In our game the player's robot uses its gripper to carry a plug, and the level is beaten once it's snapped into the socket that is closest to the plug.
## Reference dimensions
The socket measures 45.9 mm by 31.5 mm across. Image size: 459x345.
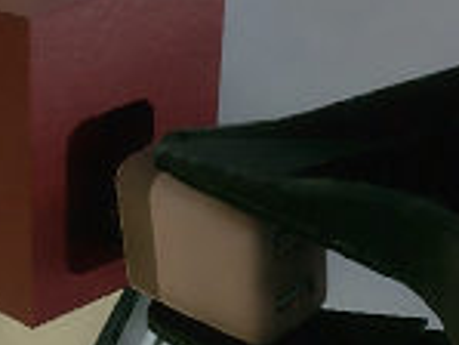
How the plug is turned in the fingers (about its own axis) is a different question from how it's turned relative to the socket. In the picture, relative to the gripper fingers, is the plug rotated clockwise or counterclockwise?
It's rotated counterclockwise.
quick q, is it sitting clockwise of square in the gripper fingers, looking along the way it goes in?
no
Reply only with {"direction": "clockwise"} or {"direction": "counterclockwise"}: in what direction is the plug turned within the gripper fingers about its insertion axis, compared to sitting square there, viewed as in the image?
{"direction": "counterclockwise"}
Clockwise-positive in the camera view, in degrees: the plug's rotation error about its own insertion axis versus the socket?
-11°
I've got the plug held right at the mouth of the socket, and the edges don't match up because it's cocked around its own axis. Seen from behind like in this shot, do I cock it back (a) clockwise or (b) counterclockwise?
a
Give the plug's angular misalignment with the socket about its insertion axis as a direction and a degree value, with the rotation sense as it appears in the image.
anticlockwise 11 deg
